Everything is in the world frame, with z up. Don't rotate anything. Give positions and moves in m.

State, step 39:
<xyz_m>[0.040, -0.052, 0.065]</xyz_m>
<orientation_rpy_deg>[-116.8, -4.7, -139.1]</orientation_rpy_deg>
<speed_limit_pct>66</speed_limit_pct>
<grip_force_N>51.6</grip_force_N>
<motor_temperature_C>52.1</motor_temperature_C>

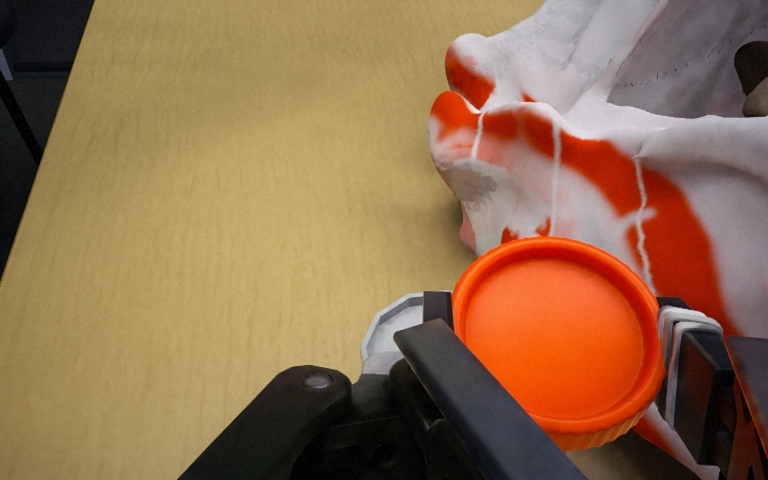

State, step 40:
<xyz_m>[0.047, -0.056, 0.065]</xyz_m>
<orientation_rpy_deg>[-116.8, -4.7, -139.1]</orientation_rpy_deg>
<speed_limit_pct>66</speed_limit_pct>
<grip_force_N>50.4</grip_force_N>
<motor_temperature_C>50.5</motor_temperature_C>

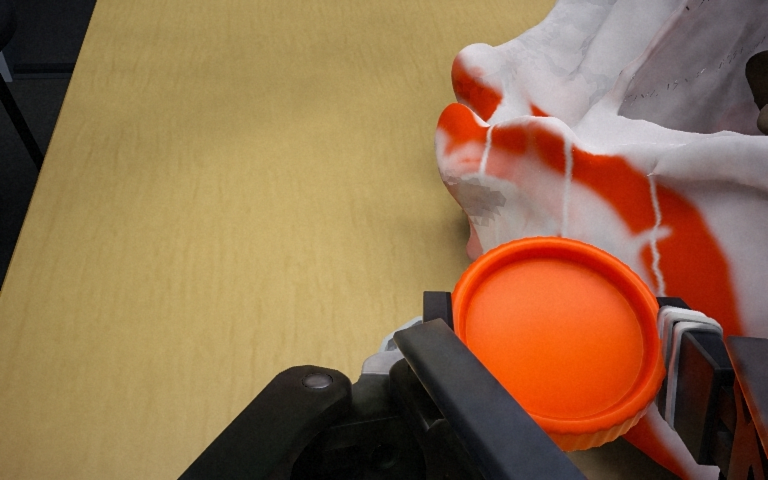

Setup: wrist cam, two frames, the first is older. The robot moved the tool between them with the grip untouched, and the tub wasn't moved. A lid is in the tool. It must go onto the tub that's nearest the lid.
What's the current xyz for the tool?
[0.047, -0.056, 0.065]

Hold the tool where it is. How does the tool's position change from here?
[0.000, 0.000, 0.000]
